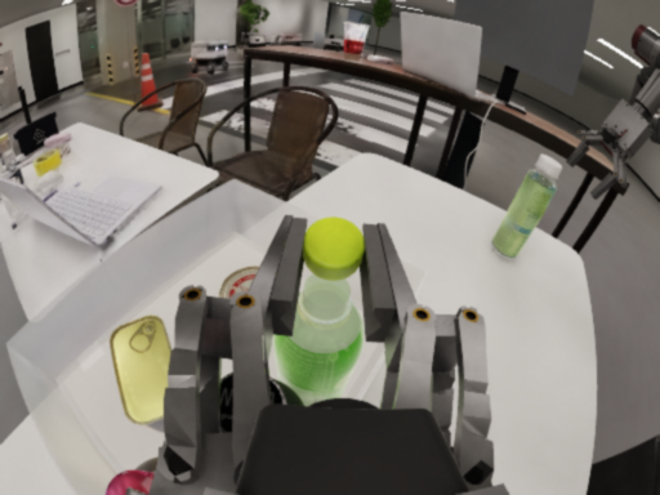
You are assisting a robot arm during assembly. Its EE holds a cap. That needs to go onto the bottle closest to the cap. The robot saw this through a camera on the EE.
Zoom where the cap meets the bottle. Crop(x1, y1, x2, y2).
crop(250, 170, 400, 320)
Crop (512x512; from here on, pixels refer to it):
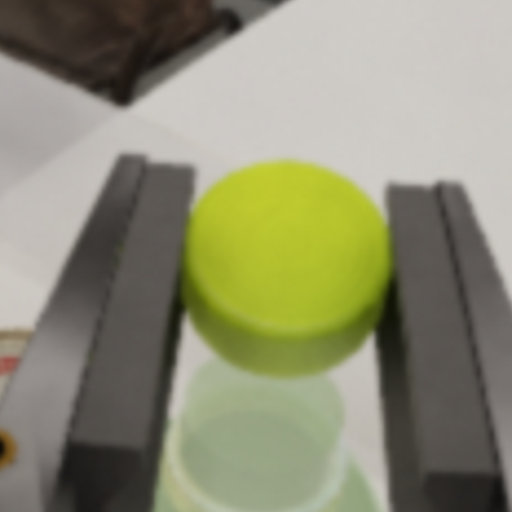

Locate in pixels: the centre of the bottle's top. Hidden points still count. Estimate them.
[264, 406]

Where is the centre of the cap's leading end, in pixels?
[283, 285]

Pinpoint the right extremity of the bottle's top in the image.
[345, 419]

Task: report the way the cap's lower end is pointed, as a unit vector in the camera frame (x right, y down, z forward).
[-0.06, 0.50, 0.86]

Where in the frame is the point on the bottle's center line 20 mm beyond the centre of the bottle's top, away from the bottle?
[279, 319]

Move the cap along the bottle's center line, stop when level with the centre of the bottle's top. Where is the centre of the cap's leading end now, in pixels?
[269, 367]

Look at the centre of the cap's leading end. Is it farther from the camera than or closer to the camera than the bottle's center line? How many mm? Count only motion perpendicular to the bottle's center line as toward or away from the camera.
Farther, 8 mm

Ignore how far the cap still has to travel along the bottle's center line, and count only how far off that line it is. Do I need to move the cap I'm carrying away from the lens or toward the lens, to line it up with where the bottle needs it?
I need to move it toward the lens.

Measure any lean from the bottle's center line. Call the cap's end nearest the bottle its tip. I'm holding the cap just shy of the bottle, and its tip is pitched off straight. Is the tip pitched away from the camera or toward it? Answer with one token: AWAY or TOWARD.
AWAY

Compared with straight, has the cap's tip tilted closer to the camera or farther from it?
Farther from the camera.

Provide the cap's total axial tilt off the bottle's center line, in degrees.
17°
